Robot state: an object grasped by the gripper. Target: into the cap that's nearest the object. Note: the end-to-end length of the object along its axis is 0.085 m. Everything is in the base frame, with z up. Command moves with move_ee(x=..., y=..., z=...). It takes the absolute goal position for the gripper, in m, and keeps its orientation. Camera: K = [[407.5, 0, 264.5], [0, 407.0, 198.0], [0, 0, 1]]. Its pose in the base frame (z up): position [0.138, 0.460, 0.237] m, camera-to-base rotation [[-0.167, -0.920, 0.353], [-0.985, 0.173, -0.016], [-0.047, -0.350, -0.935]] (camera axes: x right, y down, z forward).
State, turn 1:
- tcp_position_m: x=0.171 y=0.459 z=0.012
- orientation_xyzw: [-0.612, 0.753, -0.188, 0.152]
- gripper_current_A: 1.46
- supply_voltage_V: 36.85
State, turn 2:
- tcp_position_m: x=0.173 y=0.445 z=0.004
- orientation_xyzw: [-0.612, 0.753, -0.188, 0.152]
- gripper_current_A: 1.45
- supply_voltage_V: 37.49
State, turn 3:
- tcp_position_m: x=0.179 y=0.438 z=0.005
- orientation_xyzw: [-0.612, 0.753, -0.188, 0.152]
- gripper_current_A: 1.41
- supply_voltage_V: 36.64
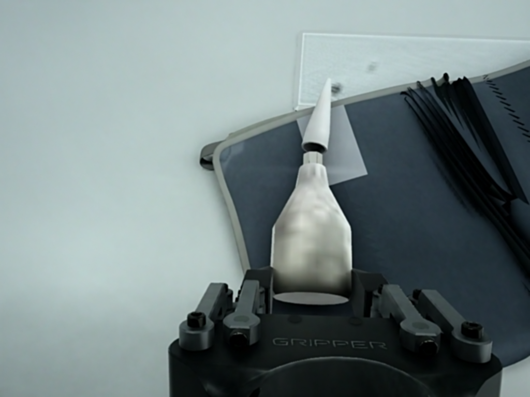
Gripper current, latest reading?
1.41 A
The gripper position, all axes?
x=0.179 y=0.438 z=0.005
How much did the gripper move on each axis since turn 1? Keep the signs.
x=0.008 y=-0.021 z=-0.007
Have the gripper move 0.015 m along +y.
move_ee(x=0.179, y=0.453, z=0.005)
